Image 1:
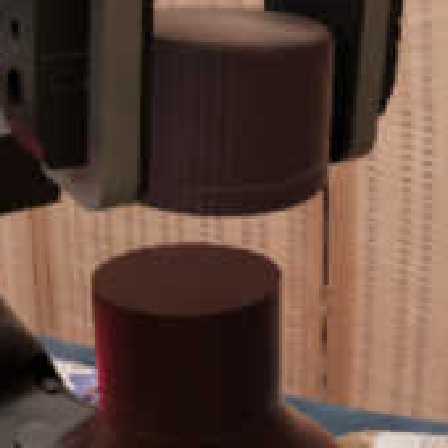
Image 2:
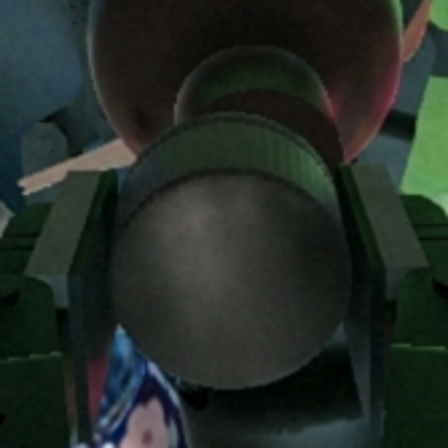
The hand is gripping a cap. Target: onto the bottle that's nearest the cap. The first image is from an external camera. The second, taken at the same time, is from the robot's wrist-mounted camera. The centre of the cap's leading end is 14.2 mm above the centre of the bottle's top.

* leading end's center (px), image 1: (213, 177)
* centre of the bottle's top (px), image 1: (186, 275)
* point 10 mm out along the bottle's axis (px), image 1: (185, 211)
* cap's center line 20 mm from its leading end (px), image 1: (219, 42)
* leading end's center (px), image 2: (228, 213)
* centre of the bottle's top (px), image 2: (258, 167)
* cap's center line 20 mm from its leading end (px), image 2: (229, 276)
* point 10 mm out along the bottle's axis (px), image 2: (261, 196)
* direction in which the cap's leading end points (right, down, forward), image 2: [-0.01, -0.28, 0.96]
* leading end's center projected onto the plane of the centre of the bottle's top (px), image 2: (226, 170)
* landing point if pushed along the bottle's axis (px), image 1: (214, 266)
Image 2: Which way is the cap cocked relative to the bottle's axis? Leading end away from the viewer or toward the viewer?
away
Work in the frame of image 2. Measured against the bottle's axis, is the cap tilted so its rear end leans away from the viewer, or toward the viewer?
toward
